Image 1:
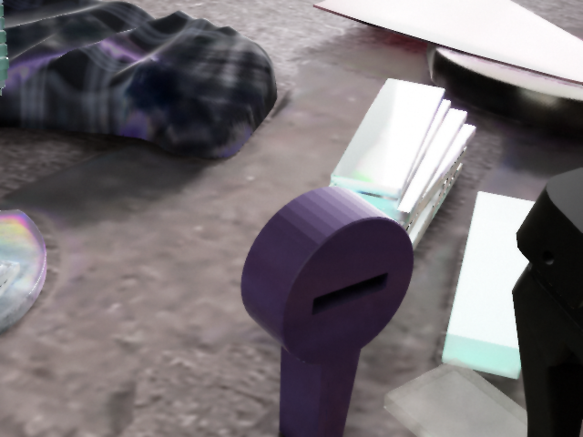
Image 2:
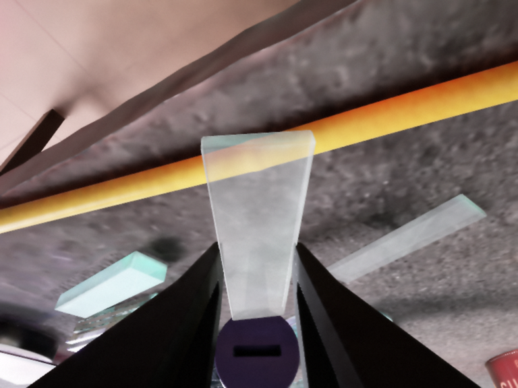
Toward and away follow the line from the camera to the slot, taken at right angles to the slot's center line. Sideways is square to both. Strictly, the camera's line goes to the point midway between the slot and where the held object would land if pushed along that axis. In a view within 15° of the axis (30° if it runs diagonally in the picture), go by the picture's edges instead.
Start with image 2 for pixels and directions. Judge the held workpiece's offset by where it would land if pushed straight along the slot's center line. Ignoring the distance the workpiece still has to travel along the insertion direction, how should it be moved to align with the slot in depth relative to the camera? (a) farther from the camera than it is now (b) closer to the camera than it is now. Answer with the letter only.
b

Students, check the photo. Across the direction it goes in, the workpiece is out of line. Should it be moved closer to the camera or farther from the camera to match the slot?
Closer

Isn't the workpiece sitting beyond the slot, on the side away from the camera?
Yes

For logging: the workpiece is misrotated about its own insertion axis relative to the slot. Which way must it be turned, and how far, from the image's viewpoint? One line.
clockwise 5 degrees
